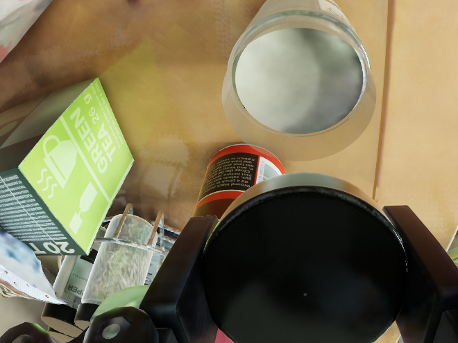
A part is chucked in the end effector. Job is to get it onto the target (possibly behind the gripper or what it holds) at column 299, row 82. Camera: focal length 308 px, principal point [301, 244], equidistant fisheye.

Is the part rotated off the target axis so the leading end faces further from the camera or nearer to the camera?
Further
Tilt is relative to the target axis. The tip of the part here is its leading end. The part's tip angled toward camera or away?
away
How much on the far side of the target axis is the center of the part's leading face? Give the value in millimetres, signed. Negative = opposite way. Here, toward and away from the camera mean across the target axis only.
25.2
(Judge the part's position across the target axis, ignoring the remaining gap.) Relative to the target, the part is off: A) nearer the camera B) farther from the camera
B
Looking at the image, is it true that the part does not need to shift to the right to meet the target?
Yes
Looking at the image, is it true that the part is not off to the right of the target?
No
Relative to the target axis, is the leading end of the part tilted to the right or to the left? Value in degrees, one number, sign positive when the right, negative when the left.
0
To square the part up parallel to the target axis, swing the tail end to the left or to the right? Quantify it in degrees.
0°
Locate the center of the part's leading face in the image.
[304, 264]
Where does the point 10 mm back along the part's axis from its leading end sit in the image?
[304, 287]
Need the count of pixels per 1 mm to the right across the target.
3.5
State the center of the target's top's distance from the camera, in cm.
9.3 cm
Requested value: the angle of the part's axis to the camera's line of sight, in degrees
29
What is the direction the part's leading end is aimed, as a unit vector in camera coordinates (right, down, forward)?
[-0.01, -0.43, 0.90]
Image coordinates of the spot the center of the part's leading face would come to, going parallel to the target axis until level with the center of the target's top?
[303, 150]
